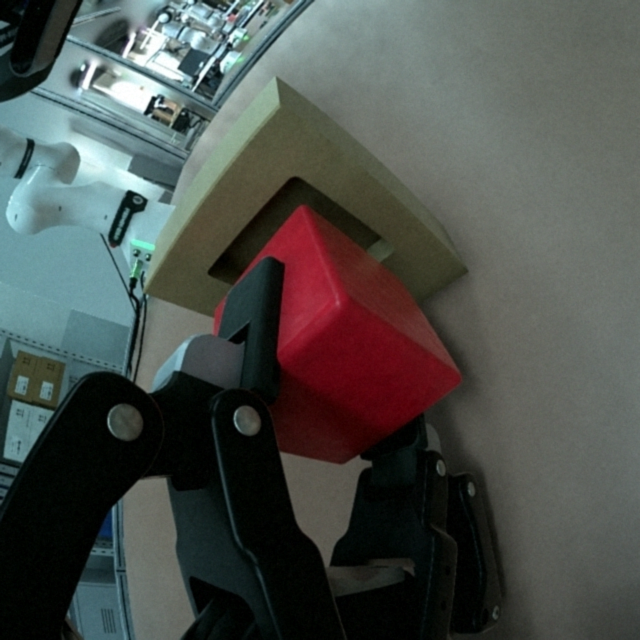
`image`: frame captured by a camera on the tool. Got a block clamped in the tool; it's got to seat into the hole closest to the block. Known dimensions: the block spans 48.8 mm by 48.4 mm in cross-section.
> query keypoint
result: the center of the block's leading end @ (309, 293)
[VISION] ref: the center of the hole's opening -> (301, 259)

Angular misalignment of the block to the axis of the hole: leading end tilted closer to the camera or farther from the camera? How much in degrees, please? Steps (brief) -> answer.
If it were straight, the block would be seen about 52° from end-on
It's seen about 36° from end-on
Its rear end leans 52 - 36 = 16° closer to the camera, so its leading end points farther from the camera
=> 16 deg farther
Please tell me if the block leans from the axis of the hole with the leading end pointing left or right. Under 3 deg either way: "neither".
left
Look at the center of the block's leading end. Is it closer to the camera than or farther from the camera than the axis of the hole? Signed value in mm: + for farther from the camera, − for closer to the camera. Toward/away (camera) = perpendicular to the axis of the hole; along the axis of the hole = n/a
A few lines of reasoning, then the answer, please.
Leading end at (309, 293), hole at (301, 259)
Gap along the axis ≈ 12.9 mm
Pushed straight in, it lands at (305, 267)
Its miss has a component of 7.7 px farther from the camera
Scale that way ≈ 1.86 px/mm
Offset = 7.7 / 1.86 = 4.1 mm
=> 4.1
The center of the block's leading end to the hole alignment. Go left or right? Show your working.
Leading end at (309, 293), hole at (301, 259)
Gap along the axis ≈ 12.9 mm
Pushed straight in, it lands at (305, 267)
Its miss has a component of 2.3 px right
Scale that way ≈ 2.72 px/mm
Offset = 2.3 / 2.72 = 0.8 mm
=> left
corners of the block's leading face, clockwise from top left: (301, 200), (400, 279), (315, 359), (213, 309)
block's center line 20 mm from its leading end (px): (320, 331)
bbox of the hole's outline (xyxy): [205, 173, 397, 316]
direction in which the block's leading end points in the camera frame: [-0.19, -0.63, 0.75]
